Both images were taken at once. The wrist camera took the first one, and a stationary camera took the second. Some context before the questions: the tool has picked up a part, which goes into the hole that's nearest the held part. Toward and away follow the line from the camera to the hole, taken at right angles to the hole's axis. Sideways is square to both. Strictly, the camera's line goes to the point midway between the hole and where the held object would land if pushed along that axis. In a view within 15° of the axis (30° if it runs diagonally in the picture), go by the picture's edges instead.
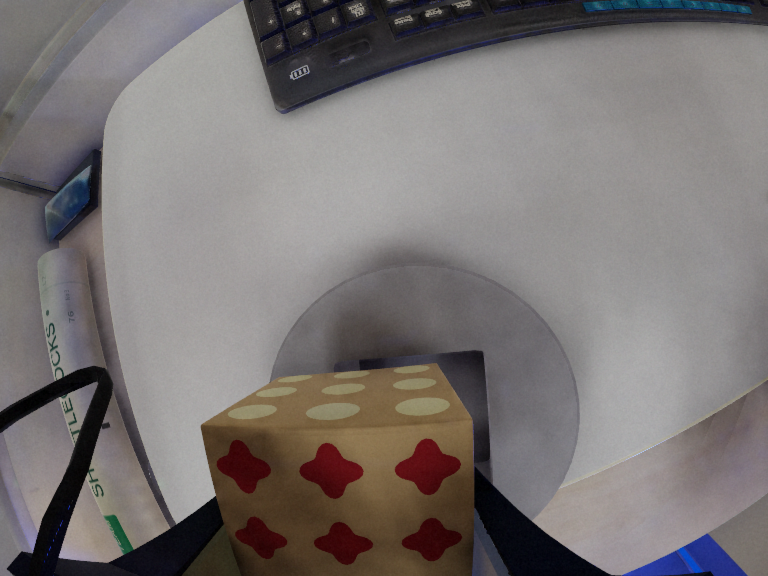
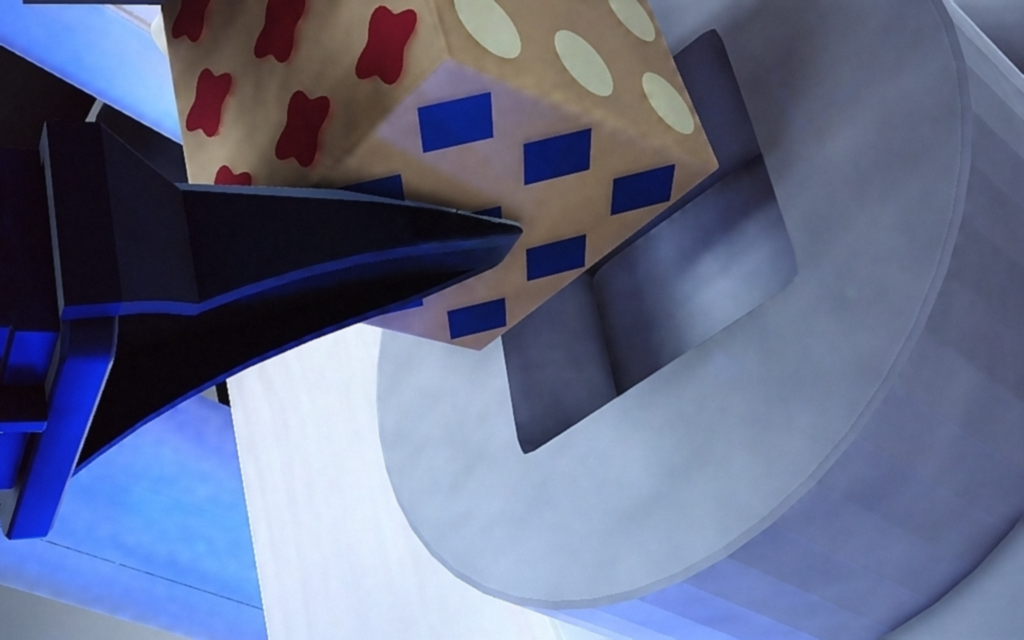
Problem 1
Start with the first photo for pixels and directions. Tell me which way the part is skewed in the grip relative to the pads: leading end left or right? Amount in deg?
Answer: 0 deg

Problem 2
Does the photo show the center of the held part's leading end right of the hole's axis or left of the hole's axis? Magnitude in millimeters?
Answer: left, 12.2 mm

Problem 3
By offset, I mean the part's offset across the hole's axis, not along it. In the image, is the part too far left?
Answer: Yes

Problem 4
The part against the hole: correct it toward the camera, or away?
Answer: toward the camera

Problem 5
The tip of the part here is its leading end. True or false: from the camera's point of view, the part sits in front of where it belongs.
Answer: False

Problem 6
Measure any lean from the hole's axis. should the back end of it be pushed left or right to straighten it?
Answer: left

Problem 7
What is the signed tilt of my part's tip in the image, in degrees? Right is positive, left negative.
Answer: -12°

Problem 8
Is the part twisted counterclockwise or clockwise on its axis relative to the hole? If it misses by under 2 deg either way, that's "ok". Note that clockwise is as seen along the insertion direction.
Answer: ok
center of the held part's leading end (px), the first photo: [364, 444]
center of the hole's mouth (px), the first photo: [413, 431]
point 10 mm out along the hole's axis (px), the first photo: [408, 440]
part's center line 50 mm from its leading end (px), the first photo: [347, 525]
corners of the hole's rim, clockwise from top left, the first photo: [331, 361], [484, 347], [494, 493], [350, 496]
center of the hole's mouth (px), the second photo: [619, 237]
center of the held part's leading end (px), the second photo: [548, 136]
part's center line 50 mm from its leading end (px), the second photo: [320, 43]
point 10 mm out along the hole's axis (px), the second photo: [581, 212]
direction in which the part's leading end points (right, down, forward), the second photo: [0.70, 0.18, 0.69]
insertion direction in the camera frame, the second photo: [0.70, 0.38, 0.61]
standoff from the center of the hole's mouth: 15.4 mm
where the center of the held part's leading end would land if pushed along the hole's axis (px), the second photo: [606, 175]
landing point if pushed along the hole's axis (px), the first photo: [375, 431]

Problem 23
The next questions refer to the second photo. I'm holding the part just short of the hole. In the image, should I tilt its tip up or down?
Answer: Down
